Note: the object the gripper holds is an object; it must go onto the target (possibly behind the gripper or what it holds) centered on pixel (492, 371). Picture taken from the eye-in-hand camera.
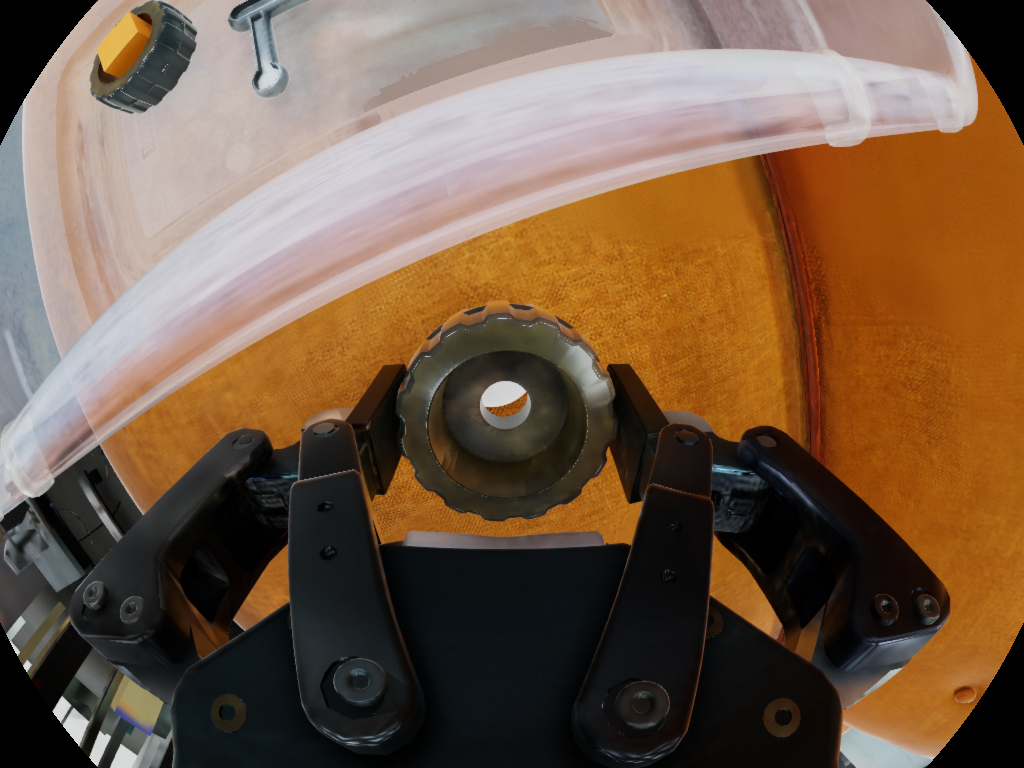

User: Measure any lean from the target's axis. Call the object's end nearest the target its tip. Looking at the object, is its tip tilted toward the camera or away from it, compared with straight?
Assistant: away

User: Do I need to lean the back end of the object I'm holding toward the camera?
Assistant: No.

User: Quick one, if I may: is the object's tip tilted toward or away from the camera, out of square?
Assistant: Away

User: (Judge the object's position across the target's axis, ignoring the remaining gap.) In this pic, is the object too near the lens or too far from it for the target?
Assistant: Too far

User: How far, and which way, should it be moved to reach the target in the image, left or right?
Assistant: 2.7 mm left

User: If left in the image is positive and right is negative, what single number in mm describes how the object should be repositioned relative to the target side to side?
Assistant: +2.7 mm

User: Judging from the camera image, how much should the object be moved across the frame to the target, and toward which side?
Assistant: 2.7 mm toward the left
